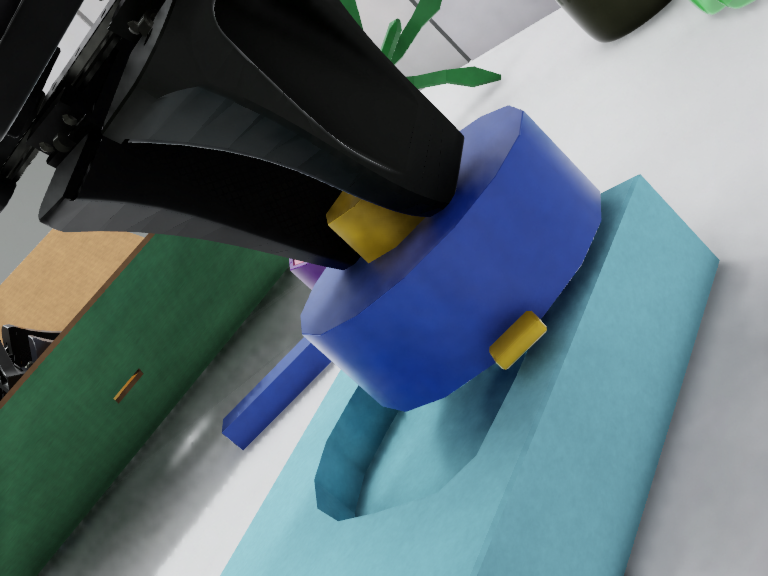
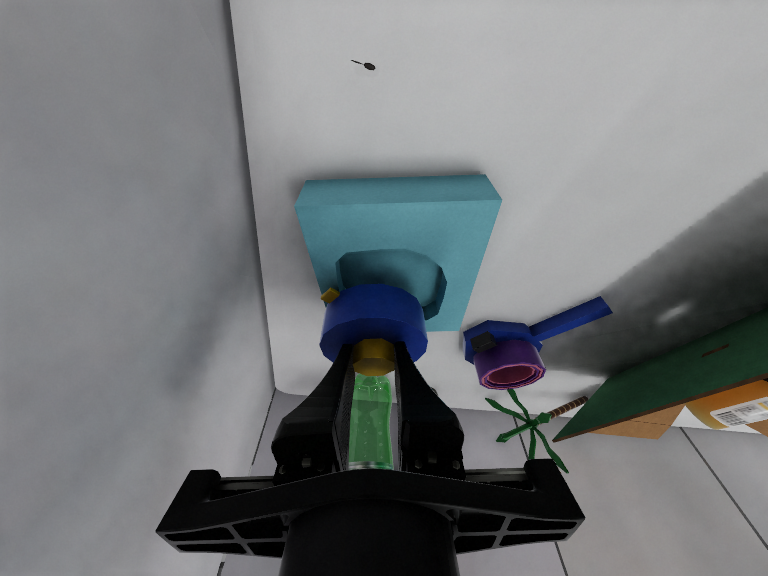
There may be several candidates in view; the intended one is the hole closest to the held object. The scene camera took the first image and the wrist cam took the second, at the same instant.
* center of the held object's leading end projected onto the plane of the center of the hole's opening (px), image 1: [493, 303]
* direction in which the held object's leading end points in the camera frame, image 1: [0.71, 0.66, 0.26]
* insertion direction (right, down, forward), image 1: [0.70, 0.65, 0.28]
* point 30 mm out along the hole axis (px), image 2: [394, 328]
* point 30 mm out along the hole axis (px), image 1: [329, 306]
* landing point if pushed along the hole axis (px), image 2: [374, 312]

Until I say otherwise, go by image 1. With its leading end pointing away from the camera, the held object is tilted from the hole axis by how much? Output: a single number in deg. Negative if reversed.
-1.2

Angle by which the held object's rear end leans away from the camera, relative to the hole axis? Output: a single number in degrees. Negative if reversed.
1.2
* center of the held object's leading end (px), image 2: [374, 316]
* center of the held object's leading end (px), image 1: [484, 293]
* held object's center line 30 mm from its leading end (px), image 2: [374, 353]
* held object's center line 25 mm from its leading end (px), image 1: [410, 222]

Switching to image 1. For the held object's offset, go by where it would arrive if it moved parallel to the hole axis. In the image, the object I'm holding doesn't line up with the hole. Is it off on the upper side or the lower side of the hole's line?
upper

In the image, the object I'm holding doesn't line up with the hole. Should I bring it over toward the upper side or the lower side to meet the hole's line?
lower
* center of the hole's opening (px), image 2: [392, 291]
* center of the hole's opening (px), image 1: [421, 389]
